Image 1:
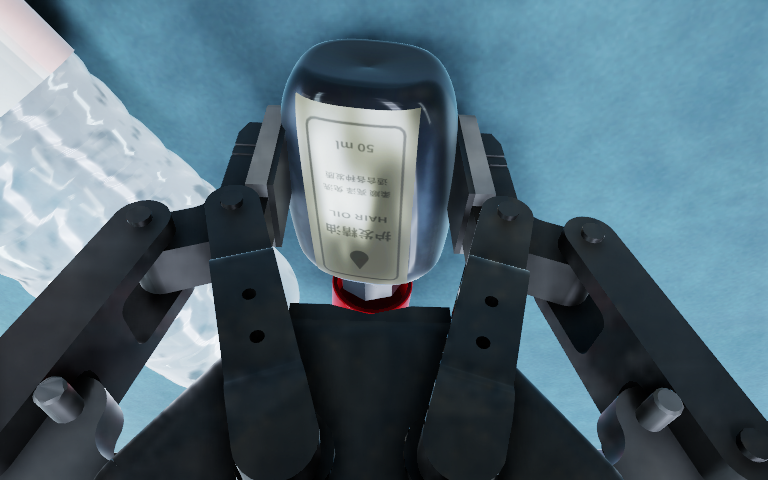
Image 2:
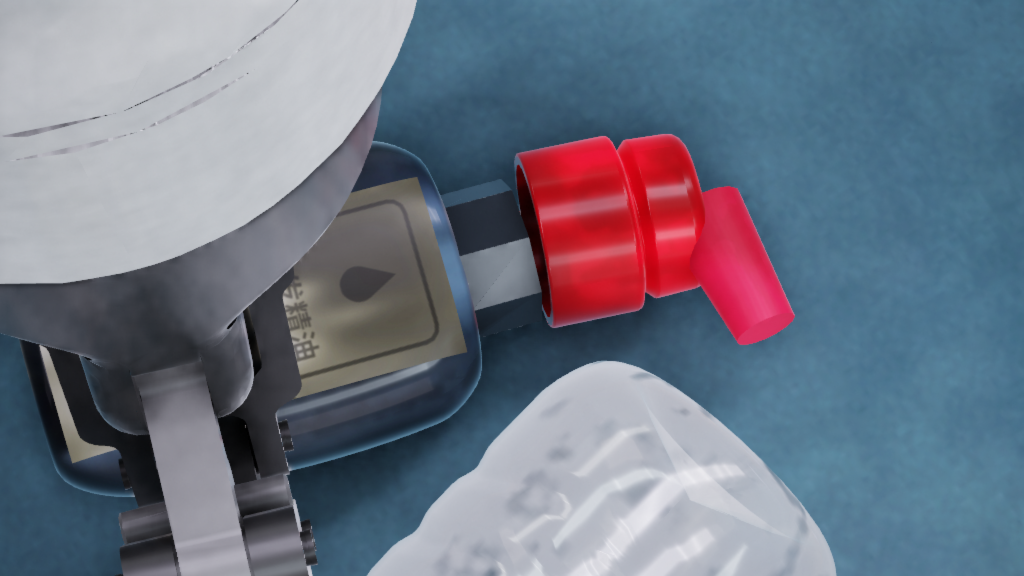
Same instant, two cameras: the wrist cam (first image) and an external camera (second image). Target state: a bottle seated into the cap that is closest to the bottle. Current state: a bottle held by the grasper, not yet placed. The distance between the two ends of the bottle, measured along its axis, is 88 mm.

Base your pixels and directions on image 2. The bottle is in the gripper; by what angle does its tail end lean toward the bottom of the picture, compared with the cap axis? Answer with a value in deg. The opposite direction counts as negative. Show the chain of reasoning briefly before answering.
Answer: Leading end at (521, 249)
50 mm back along its center line: (247, 324)
If it were straight, that would be at (242, 306)
The difference has a component of 18.7 px toward the bottom of the picture
At about 5.73 px/mm, that's 18.7 / 5.73 = 3.3 mm
Its tail end leans asin(3.3 / 50) = 4° that way, so its leading end points toward the top of the picture
Answer: 4

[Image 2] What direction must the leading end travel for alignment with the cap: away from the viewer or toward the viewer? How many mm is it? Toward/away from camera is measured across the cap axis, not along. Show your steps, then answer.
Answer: Image 2: leading end at (521, 249), cap at (533, 241)
Image 1: leading end at (371, 273), cap at (372, 280)
Let g be the gap along the axis, d the offset away from image 2's camera, and s the offset downward in image 2
s ≈ 1.0 mm
In image 2 it looks 2.3 mm out along the axis: 1.0 g + 0.1 d = 2.3
In image 1 it looks 2.8 mm out along the axis: 0.61 g + 0.77 d + 0.18 s = 2.8
Solving: g = 2.1 mm, d = 1.7 mm
Answer: toward, 1.7 mm

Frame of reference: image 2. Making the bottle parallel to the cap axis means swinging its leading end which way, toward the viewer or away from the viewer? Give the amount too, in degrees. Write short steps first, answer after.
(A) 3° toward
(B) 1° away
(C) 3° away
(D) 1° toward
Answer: If it were straight, the bottle would be seen about 85° from end-on
It's seen about 82° from end-on
Its tail end leans 85 - 82 = 3° toward the viewer, so its leading end points away from the viewer
Answer: A
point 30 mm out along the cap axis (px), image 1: (378, 227)
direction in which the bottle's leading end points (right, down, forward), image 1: [-0.01, 0.65, 0.76]
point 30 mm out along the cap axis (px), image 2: (366, 275)
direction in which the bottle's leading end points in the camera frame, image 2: [0.96, -0.26, 0.13]
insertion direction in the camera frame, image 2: [0.98, -0.20, 0.09]
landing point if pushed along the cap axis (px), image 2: (533, 246)
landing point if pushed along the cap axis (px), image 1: (371, 276)

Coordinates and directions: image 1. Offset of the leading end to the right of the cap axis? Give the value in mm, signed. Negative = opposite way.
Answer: -0.6

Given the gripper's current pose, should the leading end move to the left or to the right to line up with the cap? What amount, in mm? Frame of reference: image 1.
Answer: right, 0.6 mm
